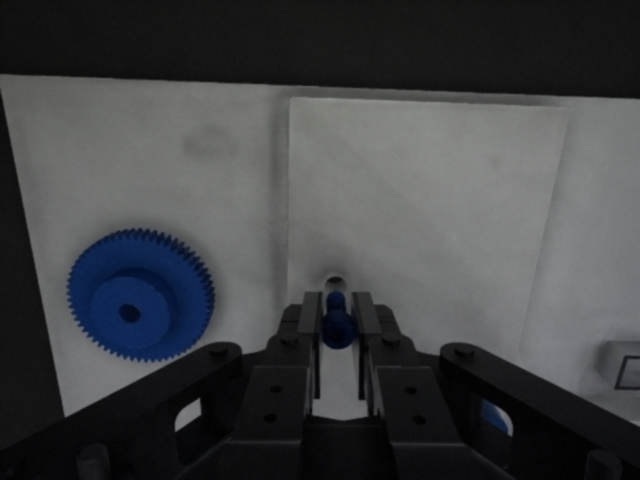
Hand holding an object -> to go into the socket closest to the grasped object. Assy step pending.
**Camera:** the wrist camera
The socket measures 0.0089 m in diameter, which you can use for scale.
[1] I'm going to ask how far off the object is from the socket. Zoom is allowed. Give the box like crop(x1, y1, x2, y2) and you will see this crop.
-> crop(290, 260, 390, 360)
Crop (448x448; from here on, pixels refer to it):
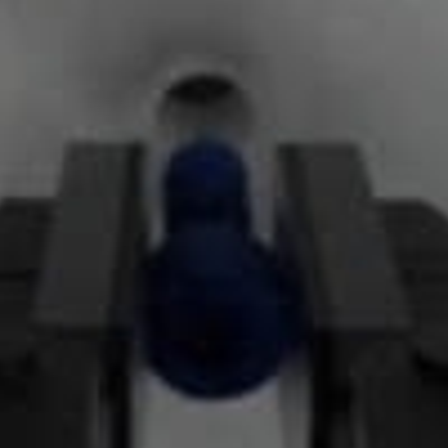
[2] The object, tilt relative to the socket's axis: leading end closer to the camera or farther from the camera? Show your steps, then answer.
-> If it were straight, the object would be seen about 27° from end-on
It's seen about 29° from end-on
Its back end leans 29 - 27 = 2° farther from the camera, so its leading end points closer to the camera
=> Closer
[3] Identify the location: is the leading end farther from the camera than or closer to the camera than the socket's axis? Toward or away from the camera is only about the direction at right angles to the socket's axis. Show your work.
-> Leading end at (204, 176), socket at (204, 120)
Gap along the axis ≈ 4.3 mm
Pushed straight in, it lands at (202, 155)
Its miss has a component of 35.0 px farther from the camera
Scale that way ≈ 9.63 px/mm
Offset = 35.0 / 9.63 = 3.6 mm
=> Farther
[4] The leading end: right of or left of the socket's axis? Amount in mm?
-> Left, 0.5 mm
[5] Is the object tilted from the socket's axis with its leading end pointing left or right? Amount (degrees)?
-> Right, 1 degree
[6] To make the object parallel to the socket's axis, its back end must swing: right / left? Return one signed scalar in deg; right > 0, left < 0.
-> 1
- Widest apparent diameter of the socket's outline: 96 px
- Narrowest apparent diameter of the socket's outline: 87 px
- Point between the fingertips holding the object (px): (214, 285)
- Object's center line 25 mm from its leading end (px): (214, 328)
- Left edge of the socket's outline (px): (156, 125)
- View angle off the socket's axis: 25 degrees
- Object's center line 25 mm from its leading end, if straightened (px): (219, 319)
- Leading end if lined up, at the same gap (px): (206, 140)
